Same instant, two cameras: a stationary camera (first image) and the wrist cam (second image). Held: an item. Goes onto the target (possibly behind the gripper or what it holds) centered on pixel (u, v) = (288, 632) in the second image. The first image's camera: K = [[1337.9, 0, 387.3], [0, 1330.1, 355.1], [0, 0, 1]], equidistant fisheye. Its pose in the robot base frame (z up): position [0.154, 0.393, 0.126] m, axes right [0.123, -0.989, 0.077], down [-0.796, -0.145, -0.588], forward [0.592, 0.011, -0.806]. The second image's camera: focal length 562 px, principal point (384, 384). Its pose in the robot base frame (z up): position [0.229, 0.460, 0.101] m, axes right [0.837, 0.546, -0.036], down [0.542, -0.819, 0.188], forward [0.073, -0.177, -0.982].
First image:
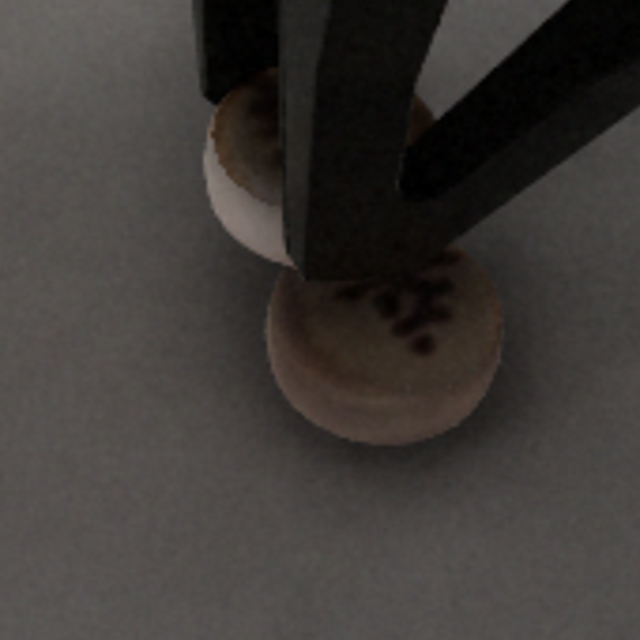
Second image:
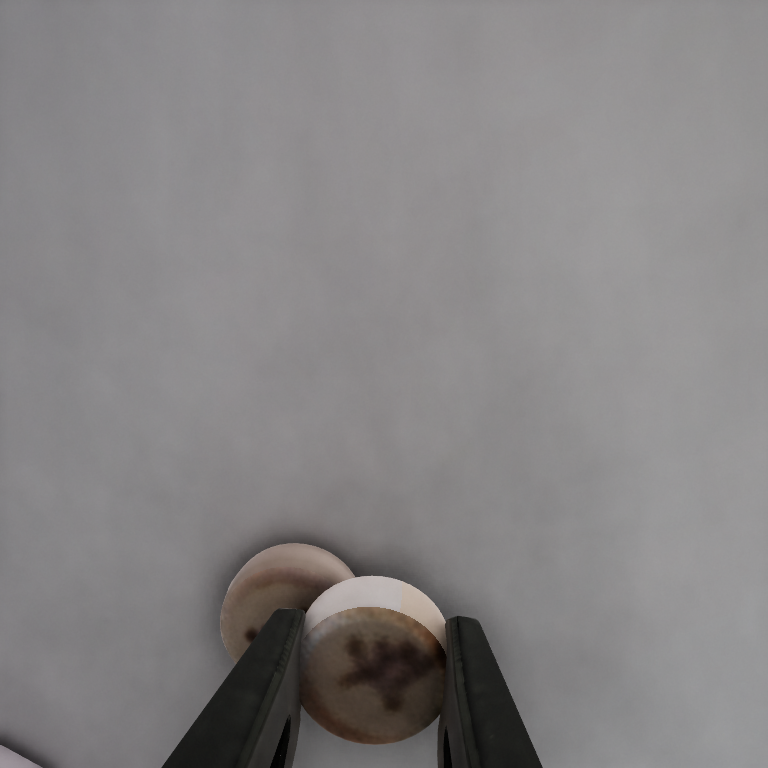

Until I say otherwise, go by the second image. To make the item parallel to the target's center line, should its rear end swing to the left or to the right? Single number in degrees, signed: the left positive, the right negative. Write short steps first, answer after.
Leading end at (375, 639)
10 mm back along its center line: (371, 680)
If it were straight, that would be at (371, 679)
The difference has a component of 0.3 px to the left
At about 6.34 px/mm, that's 0.3 / 6.34 = 0.0 mm
Its rear end leans asin(0.0 / 10) = 0° that way
Final answer: 0
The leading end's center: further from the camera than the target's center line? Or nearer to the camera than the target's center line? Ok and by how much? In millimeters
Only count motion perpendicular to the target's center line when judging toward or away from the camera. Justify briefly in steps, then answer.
The second image: leading end at (375, 639), target at (288, 632)
The first image: leading end at (321, 191), target at (387, 303)
Let g be the gap along the axis, d the offset away from the second image's camera, and s the offset to the right in the second image
s ≈ 15.4 mm
In the second image it looks -3.0 mm out along the axis: 0.59 g + 0.8 d - 0.09 s = -3.0
In the first image it looks -9.2 mm across the axis (right is positive): 0.94 d - 0.34 s = -9.2
Solving: g = 3.0 mm, d = -4.2 mm
Final answer: nearer, 4.2 mm
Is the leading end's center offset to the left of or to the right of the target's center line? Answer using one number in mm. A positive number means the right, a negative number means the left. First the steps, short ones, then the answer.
Leading end at (375, 639), target at (288, 632)
Gap along the axis ≈ 2.9 mm
Pushed straight on, it lands at (375, 629)
Its miss has a component of 85.0 px to the right
Scale that way ≈ 5.53 px/mm
Offset = 85.0 / 5.53 = 15.4 mm
Final answer: 15.4
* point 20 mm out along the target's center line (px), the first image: (403, 179)
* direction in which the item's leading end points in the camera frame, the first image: [-0.09, 0.59, 0.81]
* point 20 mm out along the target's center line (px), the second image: (260, 716)
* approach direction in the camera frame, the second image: [0.04, -0.19, 0.98]
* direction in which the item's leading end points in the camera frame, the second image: [0.04, -0.20, 0.98]
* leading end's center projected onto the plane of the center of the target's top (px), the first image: (320, 208)
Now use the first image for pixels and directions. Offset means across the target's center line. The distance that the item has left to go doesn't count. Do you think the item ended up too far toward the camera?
No
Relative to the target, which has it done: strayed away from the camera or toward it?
away
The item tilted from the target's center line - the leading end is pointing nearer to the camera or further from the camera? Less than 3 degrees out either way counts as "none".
none
